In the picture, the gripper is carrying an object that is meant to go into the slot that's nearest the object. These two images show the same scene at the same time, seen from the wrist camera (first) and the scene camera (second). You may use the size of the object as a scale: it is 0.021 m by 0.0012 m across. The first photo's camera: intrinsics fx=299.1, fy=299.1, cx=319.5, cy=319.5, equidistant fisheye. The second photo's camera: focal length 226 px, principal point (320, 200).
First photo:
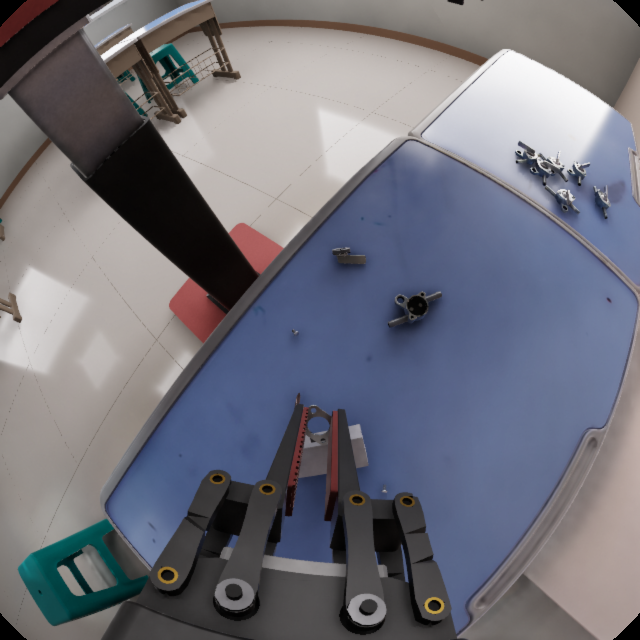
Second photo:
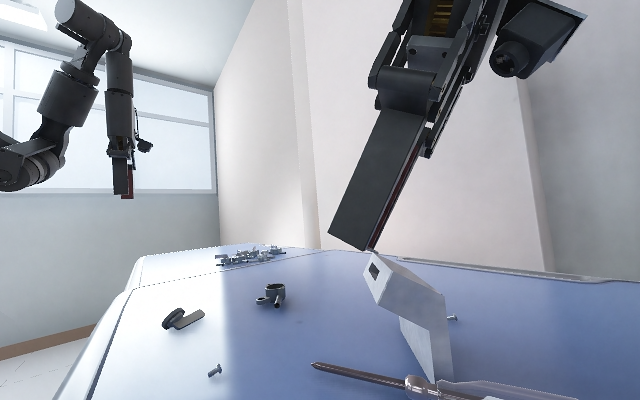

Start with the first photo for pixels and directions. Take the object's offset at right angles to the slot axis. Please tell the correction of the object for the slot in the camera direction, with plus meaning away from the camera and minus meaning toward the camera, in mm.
+10 mm
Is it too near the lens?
Yes
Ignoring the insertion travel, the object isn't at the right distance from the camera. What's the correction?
Move it farther from the camera.
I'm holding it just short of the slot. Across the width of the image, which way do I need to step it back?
To the right.
